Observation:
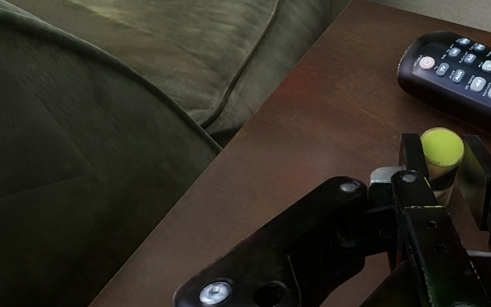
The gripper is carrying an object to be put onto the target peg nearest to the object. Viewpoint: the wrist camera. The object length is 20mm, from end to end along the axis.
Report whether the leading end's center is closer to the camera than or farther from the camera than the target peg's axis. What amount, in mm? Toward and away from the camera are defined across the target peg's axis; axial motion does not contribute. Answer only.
Farther, 0.4 mm
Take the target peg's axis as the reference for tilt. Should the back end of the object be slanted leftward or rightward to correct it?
It should be slanted leftward.
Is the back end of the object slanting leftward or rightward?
It slants rightward.
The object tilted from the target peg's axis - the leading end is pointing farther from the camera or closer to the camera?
Farther
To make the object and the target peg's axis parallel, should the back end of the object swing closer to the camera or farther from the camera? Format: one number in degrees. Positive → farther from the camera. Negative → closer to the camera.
+5
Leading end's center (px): (434, 169)
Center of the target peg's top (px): (434, 172)
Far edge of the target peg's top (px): (437, 156)
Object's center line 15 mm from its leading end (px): (440, 151)
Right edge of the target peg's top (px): (455, 177)
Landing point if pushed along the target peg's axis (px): (434, 171)
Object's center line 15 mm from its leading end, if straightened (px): (438, 147)
